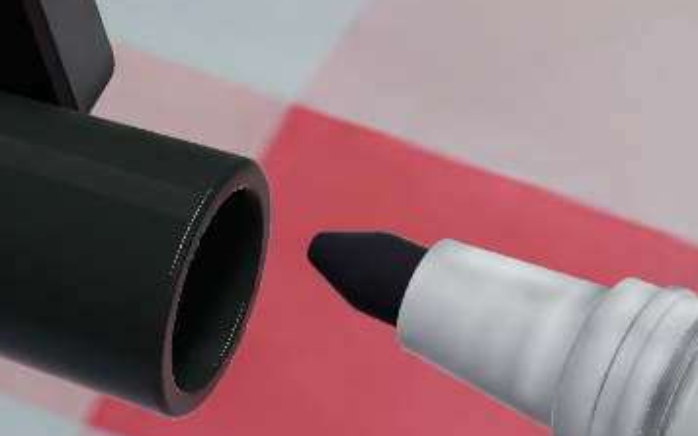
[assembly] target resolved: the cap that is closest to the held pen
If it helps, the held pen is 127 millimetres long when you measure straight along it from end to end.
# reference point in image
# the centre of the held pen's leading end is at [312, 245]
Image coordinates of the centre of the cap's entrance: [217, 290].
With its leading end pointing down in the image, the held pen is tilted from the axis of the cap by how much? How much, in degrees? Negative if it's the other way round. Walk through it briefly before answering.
Leading end at [312, 245]
20 mm back along its center line: [610, 371]
If it were straight, that would be at [622, 342]
The difference has a component of 31.9 px down in the image
At about 17.01 px/mm, that's 31.9 / 17.01 = 1.9 mm
Its rear end leans asin(1.9 / 20) = 5° that way, so its leading end points up in the image
So: -5
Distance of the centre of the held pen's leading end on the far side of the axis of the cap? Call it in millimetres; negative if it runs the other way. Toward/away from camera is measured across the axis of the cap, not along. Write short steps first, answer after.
Leading end at [312, 245], cap at [217, 290]
Gap along the axis ≈ 5.5 mm
Pushed straight in, it lands at [228, 219]
Its miss has a component of 10.5 px closer to the camera
Scale that way ≈ 5.1 px/mm
Offset = 10.5 / 5.1 = 2.1 mm
So: -2.1
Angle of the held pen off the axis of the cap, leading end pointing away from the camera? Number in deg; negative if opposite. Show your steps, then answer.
If it were straight, the held pen would be seen about 73° from end-on
It's seen about 72° from end-on
Its rear end leans 73 - 72 = 1° closer to the camera, so its leading end points farther from the camera
So: 1
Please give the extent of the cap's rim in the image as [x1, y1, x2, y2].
[172, 189, 261, 391]
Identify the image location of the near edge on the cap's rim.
[185, 281]
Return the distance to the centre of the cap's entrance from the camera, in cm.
47.7 cm
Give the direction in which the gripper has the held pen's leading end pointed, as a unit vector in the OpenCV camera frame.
[-0.87, -0.36, 0.34]
